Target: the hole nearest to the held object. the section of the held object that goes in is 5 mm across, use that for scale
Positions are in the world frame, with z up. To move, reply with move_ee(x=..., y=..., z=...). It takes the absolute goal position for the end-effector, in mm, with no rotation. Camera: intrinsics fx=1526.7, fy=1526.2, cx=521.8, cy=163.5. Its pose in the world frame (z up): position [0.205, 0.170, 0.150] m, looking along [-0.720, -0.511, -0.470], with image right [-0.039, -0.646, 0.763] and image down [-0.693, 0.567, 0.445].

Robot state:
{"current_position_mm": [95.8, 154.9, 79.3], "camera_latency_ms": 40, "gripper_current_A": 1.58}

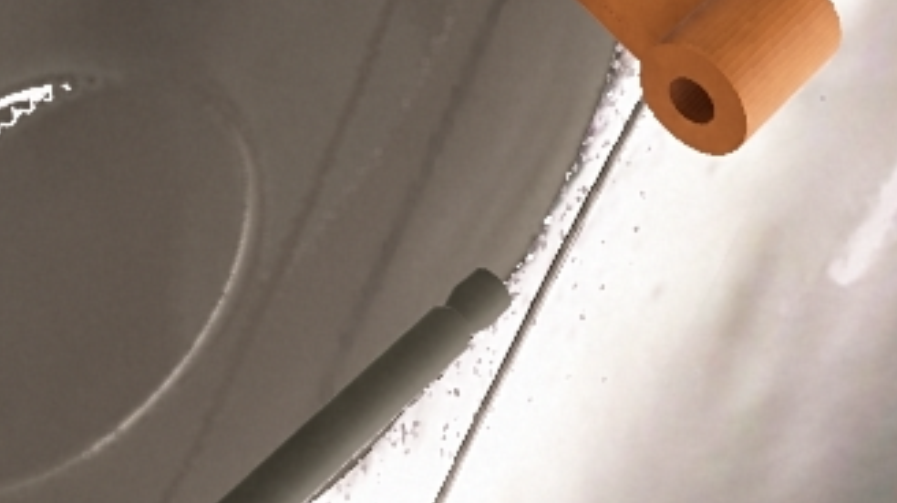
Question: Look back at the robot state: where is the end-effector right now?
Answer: [95.8, 154.9, 79.3]
